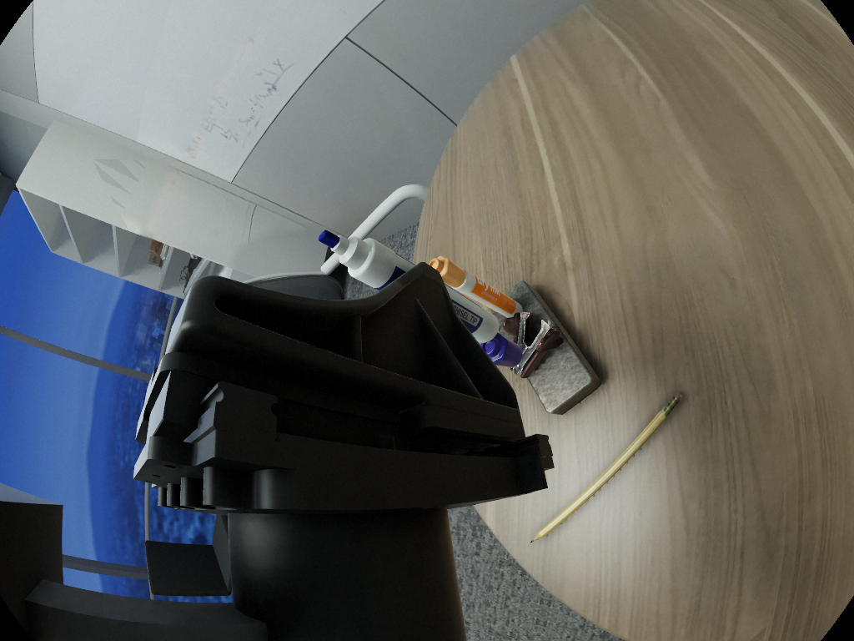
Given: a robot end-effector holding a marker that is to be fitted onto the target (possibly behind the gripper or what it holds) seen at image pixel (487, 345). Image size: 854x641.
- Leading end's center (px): (486,328)
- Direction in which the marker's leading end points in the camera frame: [0.66, 0.33, 0.67]
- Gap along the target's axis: 3.6 mm
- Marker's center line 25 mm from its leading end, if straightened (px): (459,316)

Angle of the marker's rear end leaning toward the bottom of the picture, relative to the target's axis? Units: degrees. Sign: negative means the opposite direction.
-4

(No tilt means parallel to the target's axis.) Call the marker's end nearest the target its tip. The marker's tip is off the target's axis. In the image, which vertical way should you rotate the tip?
Up

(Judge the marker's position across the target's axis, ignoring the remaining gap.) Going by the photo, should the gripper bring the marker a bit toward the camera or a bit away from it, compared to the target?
A bit toward the camera, 3.0 mm.

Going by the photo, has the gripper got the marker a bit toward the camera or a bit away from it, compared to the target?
A bit away from the camera, 3.0 mm.
